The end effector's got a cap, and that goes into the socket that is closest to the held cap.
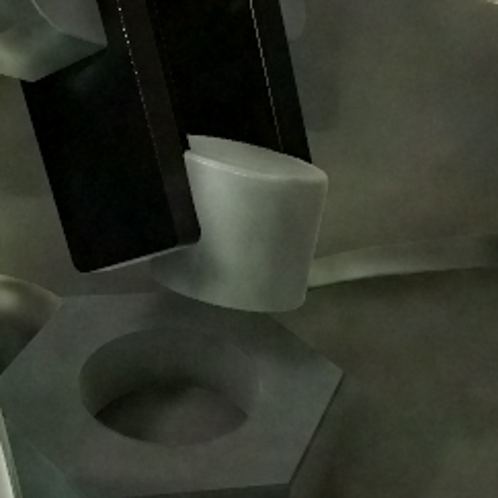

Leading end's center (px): (226, 284)
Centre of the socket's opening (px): (170, 382)
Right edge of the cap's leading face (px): (303, 299)
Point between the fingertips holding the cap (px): (209, 243)
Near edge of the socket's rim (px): (169, 443)
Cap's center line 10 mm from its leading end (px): (238, 215)
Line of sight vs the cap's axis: 75°
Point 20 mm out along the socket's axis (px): (166, 257)
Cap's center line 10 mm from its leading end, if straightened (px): (228, 222)
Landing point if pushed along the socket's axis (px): (226, 320)

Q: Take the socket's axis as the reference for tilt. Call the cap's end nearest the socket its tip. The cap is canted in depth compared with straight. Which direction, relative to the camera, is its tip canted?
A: Toward the camera

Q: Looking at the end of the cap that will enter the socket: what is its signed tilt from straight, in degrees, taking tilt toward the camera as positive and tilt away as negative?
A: 18°

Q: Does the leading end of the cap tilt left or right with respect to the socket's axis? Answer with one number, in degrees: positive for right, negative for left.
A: -9

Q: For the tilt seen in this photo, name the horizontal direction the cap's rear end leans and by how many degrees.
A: Right, 9°

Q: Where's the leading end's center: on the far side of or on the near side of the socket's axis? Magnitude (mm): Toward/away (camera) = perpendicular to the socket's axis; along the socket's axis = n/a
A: 15.1 mm to the far side

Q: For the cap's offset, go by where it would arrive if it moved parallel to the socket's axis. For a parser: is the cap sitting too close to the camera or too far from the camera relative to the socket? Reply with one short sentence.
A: It is too far from the camera.
